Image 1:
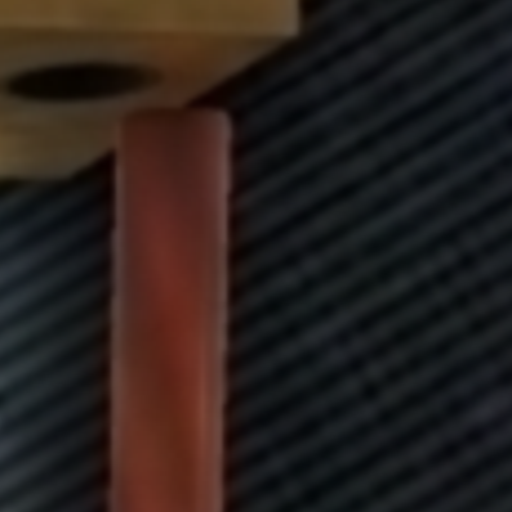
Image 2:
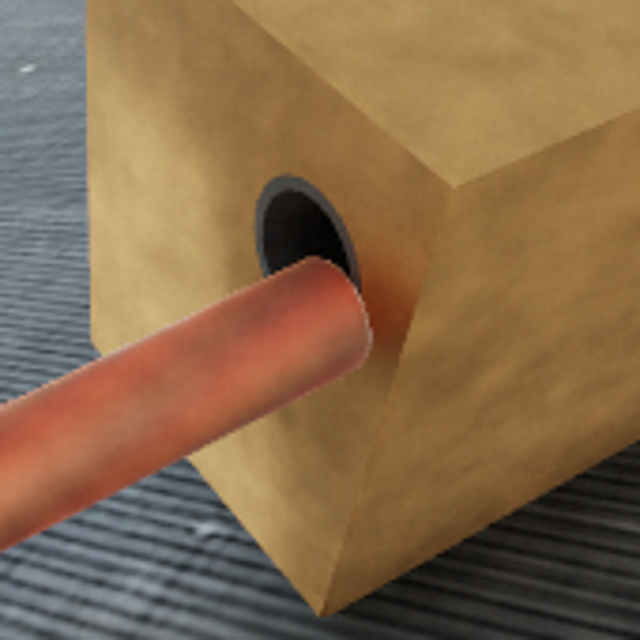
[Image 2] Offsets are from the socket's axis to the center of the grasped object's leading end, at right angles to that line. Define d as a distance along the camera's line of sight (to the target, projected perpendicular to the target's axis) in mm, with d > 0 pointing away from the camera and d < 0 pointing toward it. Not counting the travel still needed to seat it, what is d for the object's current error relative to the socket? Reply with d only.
-5.6
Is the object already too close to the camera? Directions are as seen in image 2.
Yes
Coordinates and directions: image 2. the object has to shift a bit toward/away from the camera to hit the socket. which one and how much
away, 5.6 mm
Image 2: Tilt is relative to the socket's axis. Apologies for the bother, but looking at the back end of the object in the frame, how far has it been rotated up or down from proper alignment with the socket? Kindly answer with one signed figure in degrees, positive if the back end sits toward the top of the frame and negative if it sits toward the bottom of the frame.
-2°
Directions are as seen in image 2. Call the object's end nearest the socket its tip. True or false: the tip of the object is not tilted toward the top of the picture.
False
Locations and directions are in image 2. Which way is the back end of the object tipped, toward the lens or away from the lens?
Away from the lens
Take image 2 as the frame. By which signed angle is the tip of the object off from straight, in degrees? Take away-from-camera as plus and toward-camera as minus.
-6°
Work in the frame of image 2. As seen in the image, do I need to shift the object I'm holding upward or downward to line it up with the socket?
upward
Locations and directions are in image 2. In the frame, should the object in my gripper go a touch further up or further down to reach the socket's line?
up
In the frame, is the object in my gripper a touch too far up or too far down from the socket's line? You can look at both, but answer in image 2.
down
